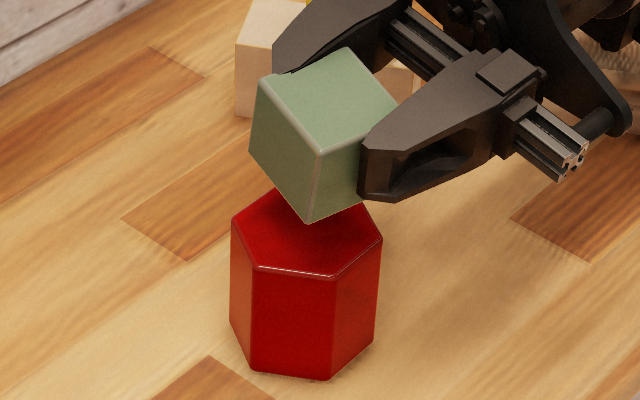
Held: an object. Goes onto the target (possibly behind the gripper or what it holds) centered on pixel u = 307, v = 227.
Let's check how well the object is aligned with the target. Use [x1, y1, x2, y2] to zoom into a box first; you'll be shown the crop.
[150, 10, 510, 370]
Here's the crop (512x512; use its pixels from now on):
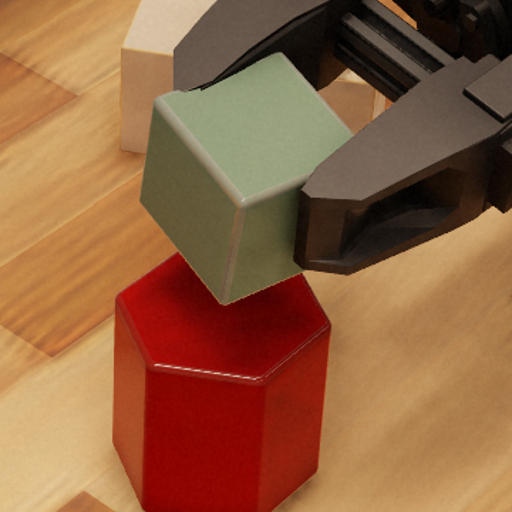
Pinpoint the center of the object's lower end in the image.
(241, 228)
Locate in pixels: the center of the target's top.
(223, 308)
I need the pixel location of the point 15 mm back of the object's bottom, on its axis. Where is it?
(253, 175)
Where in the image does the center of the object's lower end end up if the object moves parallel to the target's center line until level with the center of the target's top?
(237, 301)
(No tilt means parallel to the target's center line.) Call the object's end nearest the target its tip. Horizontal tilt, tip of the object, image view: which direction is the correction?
Right
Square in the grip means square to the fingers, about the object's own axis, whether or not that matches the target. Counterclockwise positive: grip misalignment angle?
-10.1°
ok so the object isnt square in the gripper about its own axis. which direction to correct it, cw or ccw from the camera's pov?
ccw
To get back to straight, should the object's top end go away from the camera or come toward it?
Away
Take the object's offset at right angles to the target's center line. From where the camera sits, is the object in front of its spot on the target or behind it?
behind
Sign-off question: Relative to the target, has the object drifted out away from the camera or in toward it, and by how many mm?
Out away from the camera, 2.4 mm
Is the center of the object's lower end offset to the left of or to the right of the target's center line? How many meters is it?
0.0025 m right
